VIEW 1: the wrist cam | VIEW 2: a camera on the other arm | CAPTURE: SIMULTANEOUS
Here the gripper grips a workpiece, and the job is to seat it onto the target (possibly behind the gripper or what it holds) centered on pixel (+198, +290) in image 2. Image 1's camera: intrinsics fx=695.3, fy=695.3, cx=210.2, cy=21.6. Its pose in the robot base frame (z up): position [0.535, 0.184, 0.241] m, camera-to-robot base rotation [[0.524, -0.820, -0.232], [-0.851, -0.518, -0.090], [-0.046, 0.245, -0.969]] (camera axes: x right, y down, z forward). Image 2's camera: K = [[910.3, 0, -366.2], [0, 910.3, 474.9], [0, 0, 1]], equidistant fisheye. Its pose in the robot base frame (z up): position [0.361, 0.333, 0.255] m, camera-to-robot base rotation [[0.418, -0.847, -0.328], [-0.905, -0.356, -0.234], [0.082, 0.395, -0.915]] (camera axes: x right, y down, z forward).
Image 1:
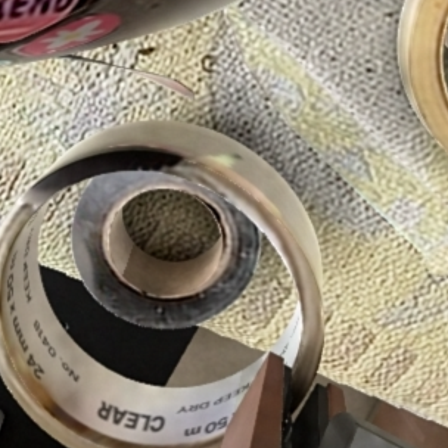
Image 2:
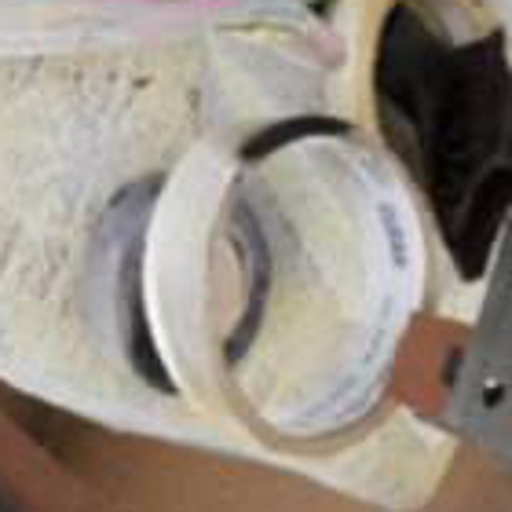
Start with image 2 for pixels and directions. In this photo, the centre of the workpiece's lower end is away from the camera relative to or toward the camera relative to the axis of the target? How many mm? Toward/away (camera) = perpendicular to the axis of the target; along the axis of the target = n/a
away, 0.5 mm
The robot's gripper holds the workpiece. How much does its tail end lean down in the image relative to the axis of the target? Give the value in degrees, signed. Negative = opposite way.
-4
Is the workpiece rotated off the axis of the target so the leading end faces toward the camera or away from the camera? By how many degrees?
away, 6 degrees
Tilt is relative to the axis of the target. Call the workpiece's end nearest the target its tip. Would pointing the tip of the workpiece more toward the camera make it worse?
No
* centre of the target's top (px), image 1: x=165, y=243
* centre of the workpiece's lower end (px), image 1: x=167, y=264
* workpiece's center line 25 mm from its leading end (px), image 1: x=150, y=308
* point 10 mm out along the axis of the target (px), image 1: x=161, y=259
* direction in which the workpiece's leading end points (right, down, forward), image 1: [0.12, -0.14, 0.98]
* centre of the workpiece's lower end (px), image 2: x=272, y=274
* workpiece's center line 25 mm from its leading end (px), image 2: x=327, y=285
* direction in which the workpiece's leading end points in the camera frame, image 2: [0.00, -0.31, 0.95]
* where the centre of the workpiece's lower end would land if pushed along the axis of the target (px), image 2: x=210, y=252
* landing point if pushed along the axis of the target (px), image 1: x=176, y=213
